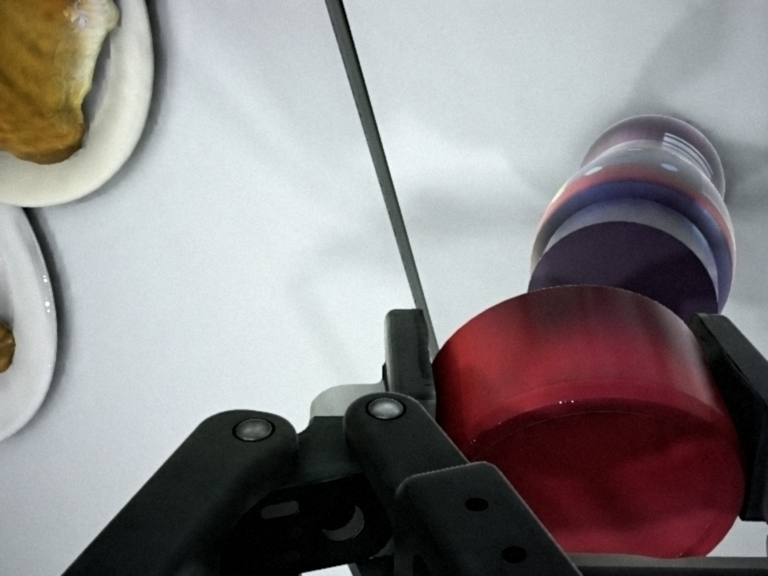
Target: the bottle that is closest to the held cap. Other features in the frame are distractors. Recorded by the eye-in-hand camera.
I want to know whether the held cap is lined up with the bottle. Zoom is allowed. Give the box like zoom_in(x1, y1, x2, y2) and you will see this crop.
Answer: zoom_in(308, 116, 768, 576)
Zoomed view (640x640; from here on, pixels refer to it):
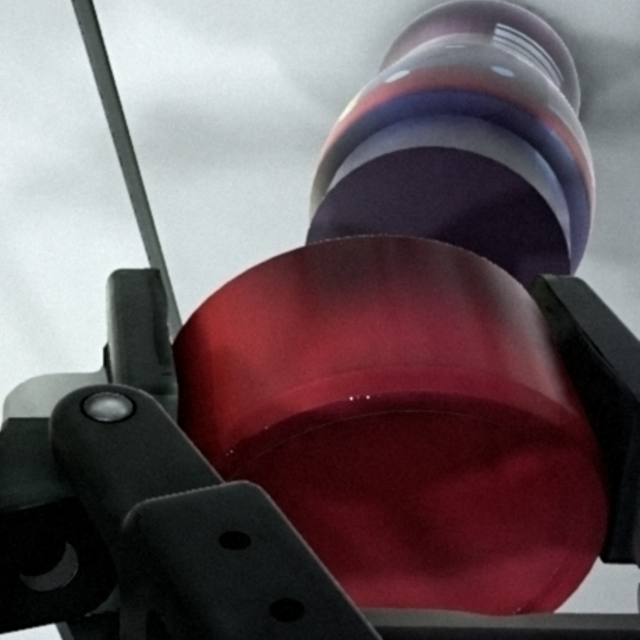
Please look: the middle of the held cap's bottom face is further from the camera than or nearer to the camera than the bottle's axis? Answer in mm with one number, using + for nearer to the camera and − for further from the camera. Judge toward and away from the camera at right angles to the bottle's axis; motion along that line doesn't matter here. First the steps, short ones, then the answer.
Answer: Leading end at (352, 389), bottle at (431, 269)
Gap along the axis ≈ 41.5 mm
Pushed straight on, it lands at (391, 268)
Its miss has a component of 10.7 px further from the camera
Scale that way ≈ 5.62 px/mm
Offset = 10.7 / 5.62 = 1.9 mm
Answer: -1.9
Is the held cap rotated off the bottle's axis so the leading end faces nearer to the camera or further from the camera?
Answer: nearer
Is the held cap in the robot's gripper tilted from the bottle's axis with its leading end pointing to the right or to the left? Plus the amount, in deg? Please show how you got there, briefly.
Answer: Leading end at (352, 389)
20 mm back along its center line: (374, 502)
If it were straight, that would be at (326, 468)
The difference has a component of 55.6 px to the right
At about 8.63 px/mm, that's 55.6 / 8.63 = 6.4 mm
Its tail end leans asin(6.4 / 20) = 19° that way, so its leading end points to the left
Answer: 19° left
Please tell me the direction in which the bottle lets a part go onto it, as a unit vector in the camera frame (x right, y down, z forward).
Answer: [0.33, -0.37, 0.87]
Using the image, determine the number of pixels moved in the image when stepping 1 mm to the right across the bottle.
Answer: 6.4
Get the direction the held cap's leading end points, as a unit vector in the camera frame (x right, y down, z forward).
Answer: [0.03, -0.58, 0.82]
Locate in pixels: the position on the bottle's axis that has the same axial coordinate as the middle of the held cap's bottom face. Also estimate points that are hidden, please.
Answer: (401, 390)
